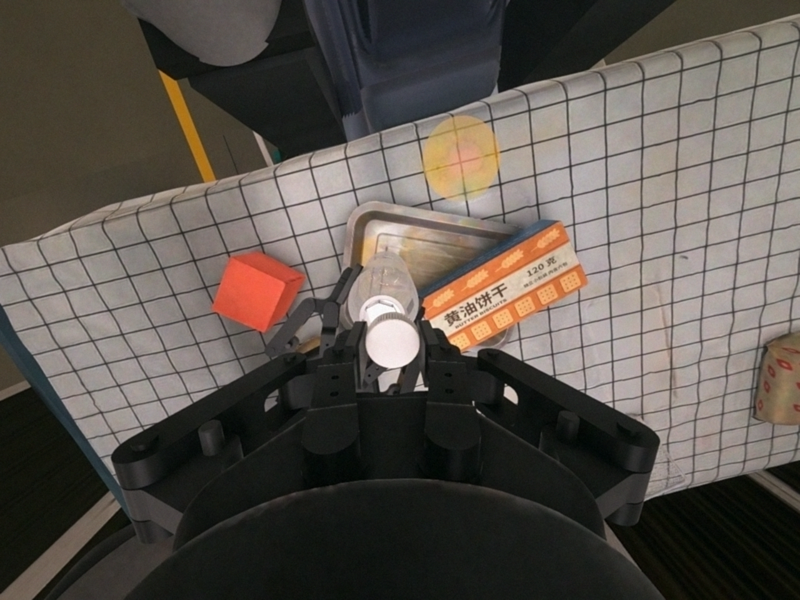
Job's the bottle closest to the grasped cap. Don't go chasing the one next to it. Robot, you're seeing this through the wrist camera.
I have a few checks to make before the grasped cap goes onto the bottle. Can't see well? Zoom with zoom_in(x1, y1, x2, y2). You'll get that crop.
zoom_in(300, 270, 420, 390)
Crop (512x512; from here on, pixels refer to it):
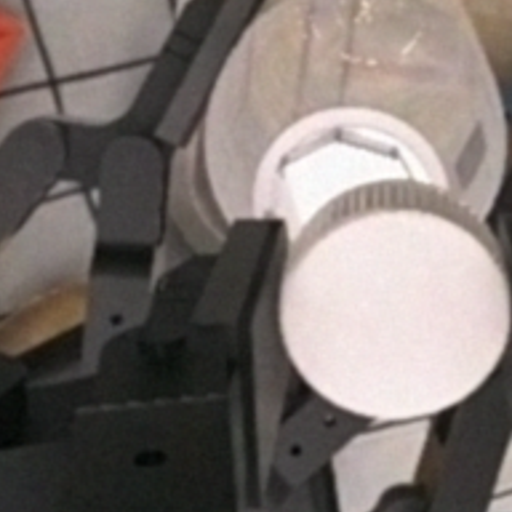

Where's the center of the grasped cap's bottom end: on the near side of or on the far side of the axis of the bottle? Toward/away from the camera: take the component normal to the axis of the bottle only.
far side

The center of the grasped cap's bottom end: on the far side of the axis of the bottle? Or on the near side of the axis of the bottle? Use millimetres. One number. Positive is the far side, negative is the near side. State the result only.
3

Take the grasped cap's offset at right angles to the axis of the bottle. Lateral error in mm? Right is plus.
8 mm

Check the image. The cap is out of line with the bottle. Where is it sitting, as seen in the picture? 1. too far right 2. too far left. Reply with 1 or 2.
1
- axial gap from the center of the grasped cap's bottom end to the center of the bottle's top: 14 mm
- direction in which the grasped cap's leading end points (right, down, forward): [-0.03, -0.26, 0.96]
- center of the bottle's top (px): [343, 224]
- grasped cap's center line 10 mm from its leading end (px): [395, 310]
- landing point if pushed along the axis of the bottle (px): [394, 244]
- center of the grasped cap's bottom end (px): [395, 280]
